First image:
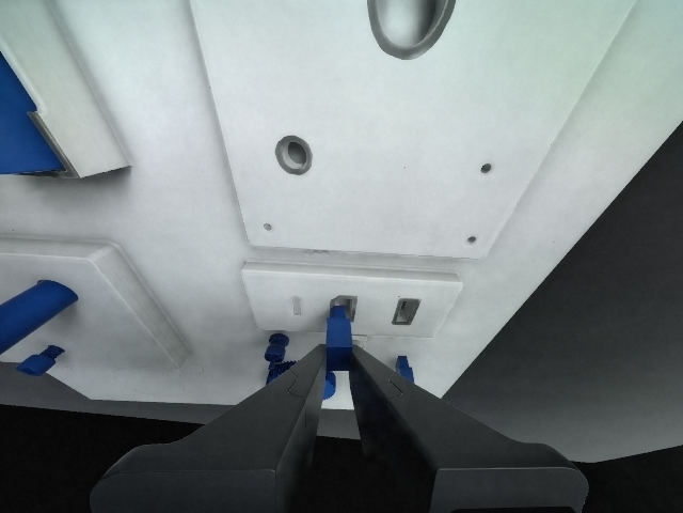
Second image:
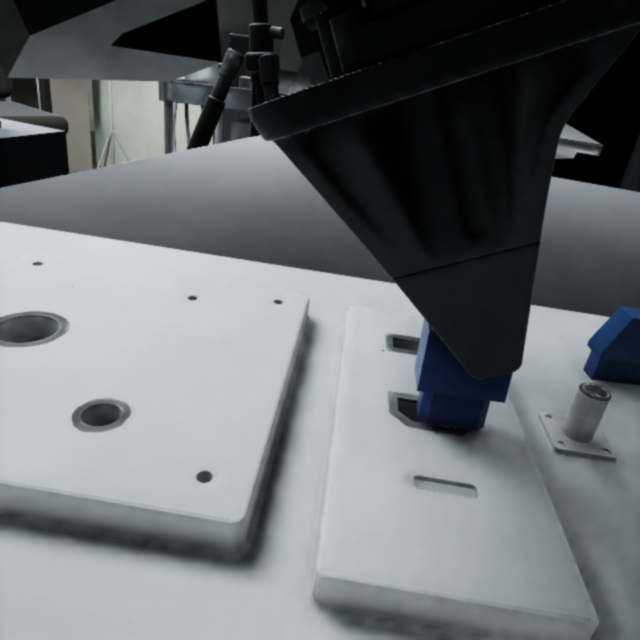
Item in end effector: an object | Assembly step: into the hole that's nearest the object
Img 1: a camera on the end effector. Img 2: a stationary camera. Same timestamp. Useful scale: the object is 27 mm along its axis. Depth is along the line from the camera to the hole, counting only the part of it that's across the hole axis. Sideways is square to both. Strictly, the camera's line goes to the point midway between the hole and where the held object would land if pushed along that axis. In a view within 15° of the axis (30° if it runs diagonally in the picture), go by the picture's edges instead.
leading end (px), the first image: [337, 315]
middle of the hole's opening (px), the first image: [342, 309]
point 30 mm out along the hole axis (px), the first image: [342, 360]
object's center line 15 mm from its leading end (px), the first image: [337, 338]
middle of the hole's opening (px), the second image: [432, 413]
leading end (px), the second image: [449, 418]
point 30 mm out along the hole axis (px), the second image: [459, 313]
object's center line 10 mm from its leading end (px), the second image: [457, 385]
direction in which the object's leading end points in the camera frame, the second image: [-0.10, 0.91, 0.40]
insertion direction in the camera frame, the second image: [-0.13, 0.89, 0.44]
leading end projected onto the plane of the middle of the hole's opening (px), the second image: [448, 423]
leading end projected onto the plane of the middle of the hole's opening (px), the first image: [337, 313]
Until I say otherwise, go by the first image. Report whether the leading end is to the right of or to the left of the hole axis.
left
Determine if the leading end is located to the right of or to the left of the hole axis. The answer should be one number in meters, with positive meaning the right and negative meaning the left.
-0.0034
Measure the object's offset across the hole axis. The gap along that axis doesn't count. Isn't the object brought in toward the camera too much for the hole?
No
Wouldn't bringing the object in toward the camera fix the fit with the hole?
Yes
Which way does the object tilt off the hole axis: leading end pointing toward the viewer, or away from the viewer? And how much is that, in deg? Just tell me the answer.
2° away
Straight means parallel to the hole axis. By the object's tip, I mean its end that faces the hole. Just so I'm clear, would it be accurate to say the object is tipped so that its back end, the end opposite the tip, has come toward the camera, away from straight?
Yes
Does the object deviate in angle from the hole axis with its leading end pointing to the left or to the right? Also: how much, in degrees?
3° left
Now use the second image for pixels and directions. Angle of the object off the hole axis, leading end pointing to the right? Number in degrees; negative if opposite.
3
